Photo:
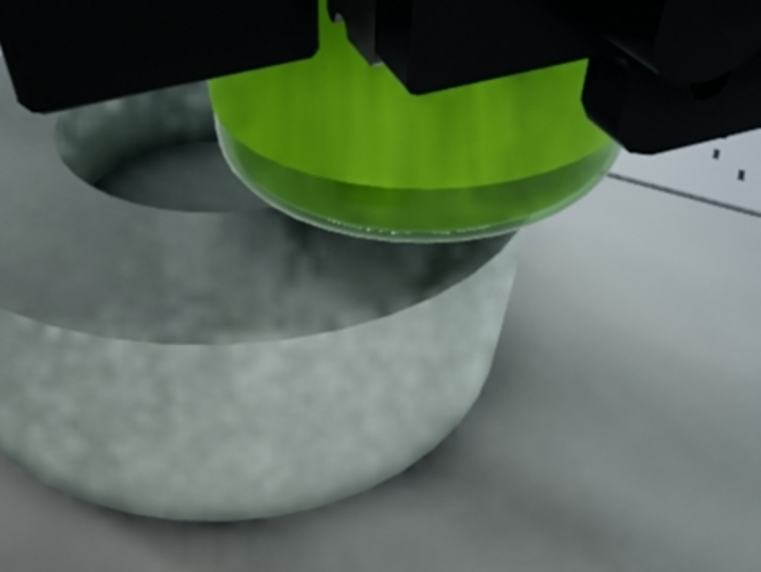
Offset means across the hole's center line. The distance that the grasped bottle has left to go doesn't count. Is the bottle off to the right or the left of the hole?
It's off to the right.
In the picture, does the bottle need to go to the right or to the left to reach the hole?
It needs to go to the left.
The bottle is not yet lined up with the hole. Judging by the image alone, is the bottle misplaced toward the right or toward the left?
Toward the right
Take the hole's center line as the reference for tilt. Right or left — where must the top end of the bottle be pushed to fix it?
It must be pushed to the right.
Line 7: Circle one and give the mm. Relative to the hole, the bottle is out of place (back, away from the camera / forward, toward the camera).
Forward, toward the camera, 24.2 mm
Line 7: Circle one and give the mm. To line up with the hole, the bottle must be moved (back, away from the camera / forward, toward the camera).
Back, away from the camera, 24.2 mm
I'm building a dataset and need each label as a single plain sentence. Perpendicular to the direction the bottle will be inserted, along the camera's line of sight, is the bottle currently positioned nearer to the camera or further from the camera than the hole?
It is positioned nearer to the camera.
